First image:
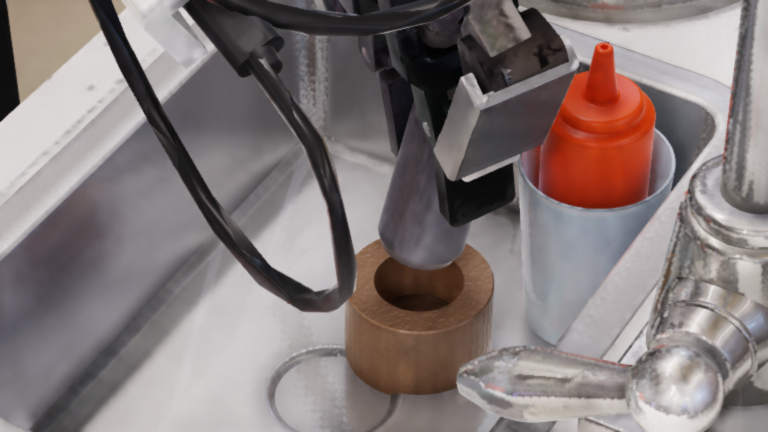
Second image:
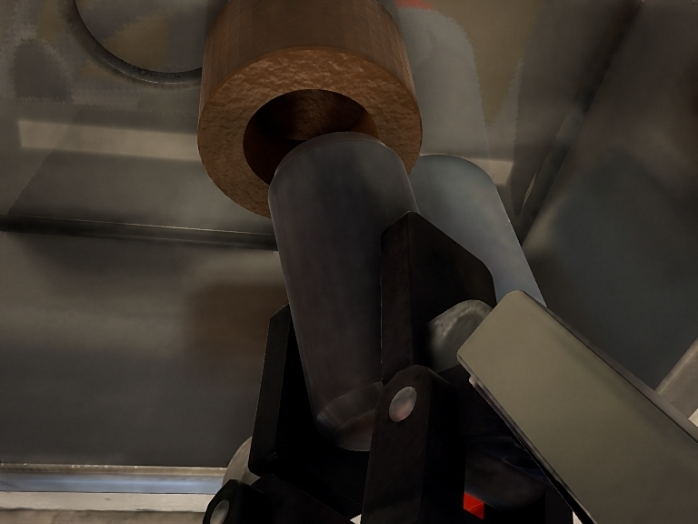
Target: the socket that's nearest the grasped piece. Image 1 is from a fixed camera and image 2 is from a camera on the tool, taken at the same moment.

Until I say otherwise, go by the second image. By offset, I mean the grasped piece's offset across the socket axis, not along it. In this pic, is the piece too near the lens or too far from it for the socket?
Too near

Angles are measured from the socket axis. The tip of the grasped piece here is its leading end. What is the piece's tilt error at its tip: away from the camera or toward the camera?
The tip is off by 11° toward the camera.

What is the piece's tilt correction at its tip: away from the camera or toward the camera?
The tip needs 11° away from the camera.

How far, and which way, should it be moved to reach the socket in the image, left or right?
4 mm left

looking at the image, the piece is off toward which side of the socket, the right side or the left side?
the right side

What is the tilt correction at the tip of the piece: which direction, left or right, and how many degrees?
Right, 8°
